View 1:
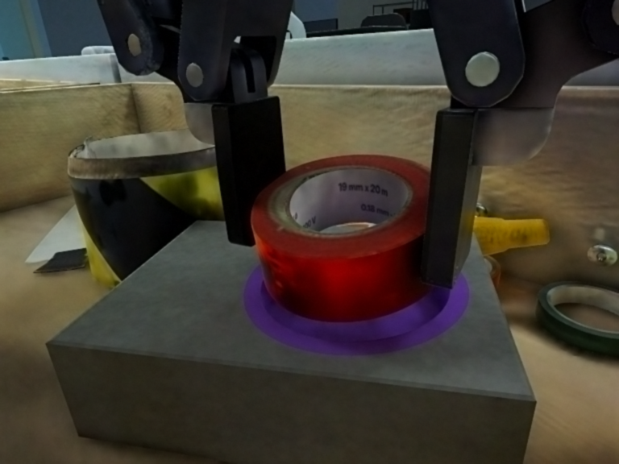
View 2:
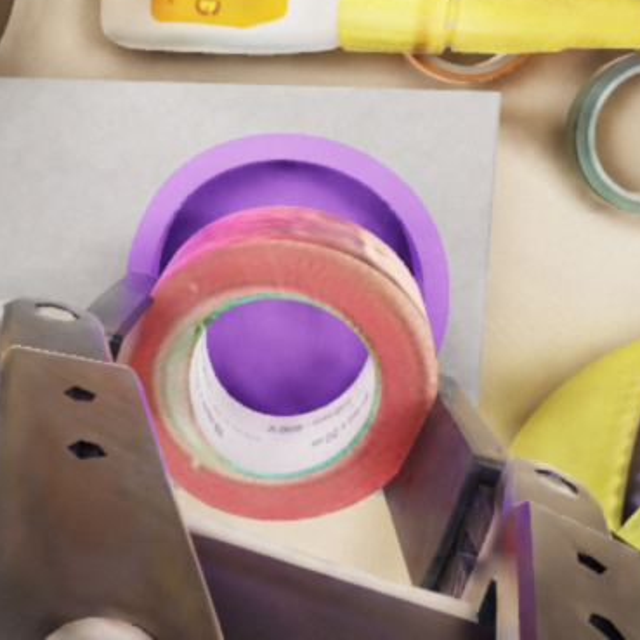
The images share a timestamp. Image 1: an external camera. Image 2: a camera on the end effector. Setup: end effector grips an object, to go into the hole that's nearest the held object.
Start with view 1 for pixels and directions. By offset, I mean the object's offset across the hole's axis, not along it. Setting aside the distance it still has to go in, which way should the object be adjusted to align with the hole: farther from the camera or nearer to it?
Farther
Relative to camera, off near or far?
Near
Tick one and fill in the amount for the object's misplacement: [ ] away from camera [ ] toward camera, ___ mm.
Toward camera, 4 mm
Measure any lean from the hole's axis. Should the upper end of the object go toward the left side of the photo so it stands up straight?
No
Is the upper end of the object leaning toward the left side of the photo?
Yes
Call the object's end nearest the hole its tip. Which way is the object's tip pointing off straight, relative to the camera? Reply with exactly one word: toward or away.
away
